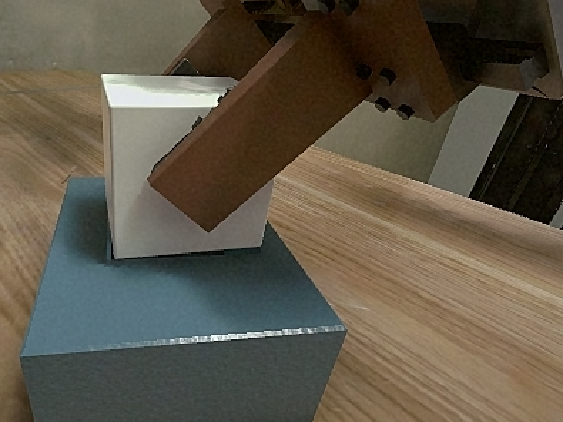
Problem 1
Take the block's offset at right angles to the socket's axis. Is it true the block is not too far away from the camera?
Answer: Yes

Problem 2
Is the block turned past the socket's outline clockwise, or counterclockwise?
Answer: counterclockwise

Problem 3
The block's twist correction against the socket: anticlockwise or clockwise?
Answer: The twist correction is clockwise.

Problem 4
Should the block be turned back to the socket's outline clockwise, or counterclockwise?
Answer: clockwise
